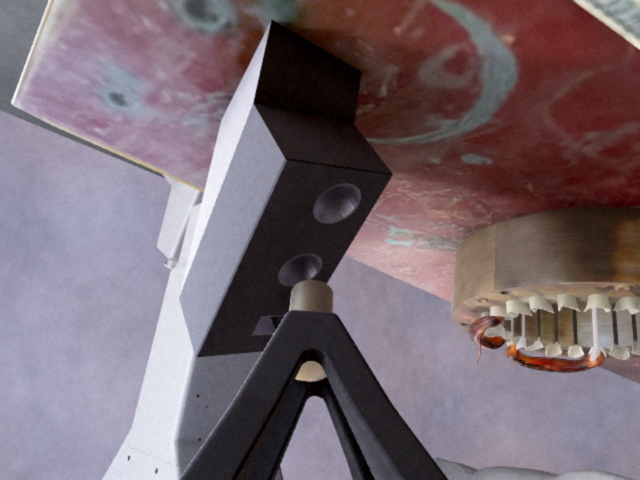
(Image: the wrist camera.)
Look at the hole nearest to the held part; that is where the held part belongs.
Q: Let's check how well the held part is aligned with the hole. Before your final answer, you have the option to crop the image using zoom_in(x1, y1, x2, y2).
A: zoom_in(230, 200, 430, 400)
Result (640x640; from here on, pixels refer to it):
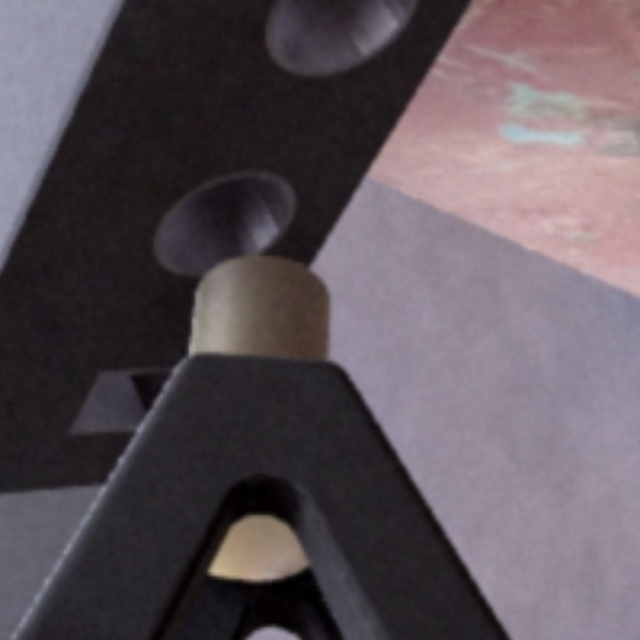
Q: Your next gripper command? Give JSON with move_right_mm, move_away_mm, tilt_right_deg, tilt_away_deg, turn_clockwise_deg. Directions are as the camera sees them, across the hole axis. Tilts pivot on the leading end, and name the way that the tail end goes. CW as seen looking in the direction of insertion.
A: {"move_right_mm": -0.2, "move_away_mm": 2.1, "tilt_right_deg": 24, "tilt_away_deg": 10, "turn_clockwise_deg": 0}
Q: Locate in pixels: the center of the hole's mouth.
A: (225, 225)
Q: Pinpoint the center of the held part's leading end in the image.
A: (263, 298)
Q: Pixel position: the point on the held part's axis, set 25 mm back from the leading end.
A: (245, 521)
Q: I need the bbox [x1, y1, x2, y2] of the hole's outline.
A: [161, 177, 288, 271]
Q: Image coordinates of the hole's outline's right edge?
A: (286, 195)
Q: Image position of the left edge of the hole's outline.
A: (164, 255)
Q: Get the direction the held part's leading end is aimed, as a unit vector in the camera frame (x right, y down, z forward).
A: [0.05, -0.70, 0.71]
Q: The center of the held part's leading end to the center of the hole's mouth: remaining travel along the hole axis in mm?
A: 11.6 mm
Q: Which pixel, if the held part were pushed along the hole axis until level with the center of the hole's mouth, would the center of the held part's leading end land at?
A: (221, 213)
